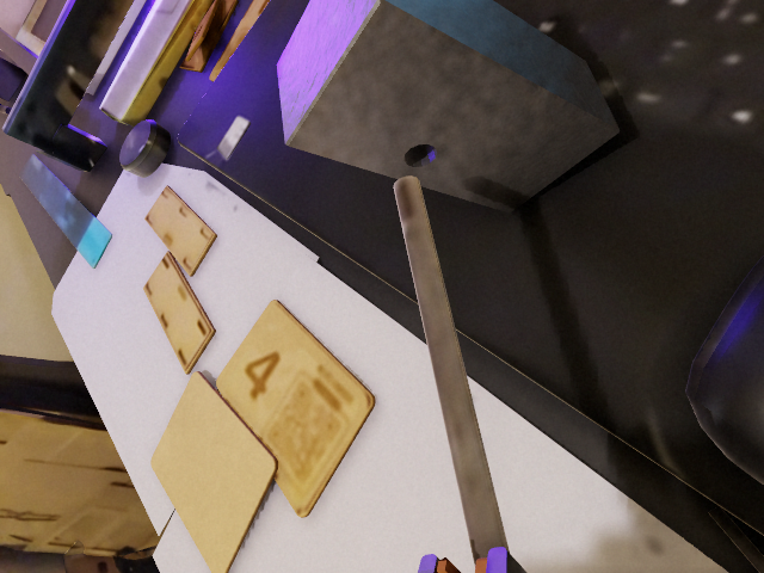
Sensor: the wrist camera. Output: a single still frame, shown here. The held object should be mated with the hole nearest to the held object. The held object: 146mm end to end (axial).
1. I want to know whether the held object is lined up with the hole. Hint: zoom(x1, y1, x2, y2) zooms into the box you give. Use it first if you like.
zoom(290, 110, 460, 280)
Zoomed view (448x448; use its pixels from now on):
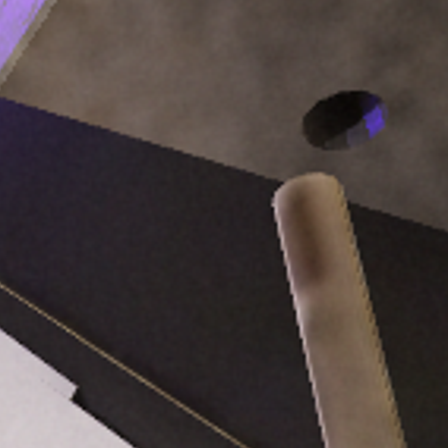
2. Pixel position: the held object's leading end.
[307, 195]
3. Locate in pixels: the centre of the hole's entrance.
[344, 121]
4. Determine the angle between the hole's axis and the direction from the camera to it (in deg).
51
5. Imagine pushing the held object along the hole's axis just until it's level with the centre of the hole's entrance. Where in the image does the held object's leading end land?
[287, 108]
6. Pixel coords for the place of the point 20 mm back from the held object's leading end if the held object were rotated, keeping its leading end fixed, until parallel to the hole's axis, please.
[342, 344]
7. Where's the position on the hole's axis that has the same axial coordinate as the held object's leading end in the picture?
[366, 206]
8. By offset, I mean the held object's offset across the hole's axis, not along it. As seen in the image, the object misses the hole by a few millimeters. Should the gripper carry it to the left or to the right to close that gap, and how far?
To the right, 6 mm
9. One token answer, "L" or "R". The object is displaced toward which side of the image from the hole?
L
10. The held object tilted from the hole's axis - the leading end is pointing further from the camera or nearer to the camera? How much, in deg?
1 degree nearer
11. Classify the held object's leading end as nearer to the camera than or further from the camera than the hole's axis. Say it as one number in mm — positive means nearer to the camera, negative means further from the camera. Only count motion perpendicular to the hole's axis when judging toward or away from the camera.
5
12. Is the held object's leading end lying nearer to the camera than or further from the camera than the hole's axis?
Nearer
